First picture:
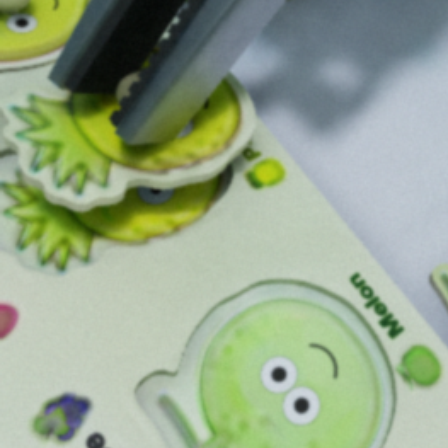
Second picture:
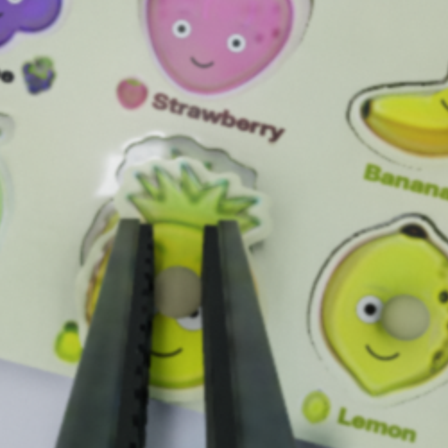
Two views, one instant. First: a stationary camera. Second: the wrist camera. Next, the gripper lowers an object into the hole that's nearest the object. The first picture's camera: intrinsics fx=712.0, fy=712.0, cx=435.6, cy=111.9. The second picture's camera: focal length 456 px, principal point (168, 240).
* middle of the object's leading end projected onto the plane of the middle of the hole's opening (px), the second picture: (175, 275)
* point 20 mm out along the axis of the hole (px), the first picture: (110, 130)
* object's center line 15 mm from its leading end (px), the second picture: (176, 290)
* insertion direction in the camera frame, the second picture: [0.01, 0.01, 1.00]
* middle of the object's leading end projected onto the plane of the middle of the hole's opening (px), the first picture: (136, 152)
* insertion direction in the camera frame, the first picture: [-0.31, 0.61, 0.73]

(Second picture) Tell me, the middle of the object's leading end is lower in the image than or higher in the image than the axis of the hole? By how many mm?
lower, 9.1 mm

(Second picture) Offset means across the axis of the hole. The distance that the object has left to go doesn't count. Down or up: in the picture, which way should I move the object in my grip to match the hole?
up
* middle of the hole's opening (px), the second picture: (173, 244)
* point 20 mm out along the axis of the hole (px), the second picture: (174, 244)
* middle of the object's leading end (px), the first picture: (136, 122)

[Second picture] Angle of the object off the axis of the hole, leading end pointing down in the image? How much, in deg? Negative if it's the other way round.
-6

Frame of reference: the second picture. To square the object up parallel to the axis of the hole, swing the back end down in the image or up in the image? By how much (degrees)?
up, 6°
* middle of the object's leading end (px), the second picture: (175, 279)

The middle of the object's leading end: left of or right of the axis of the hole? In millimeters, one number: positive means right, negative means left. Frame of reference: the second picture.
0.5
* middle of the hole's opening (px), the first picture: (112, 173)
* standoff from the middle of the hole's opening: 14.3 mm

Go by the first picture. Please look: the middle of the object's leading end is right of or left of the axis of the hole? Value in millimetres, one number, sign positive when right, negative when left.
6.3

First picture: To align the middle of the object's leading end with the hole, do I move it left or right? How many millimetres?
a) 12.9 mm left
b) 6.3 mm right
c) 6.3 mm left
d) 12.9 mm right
c
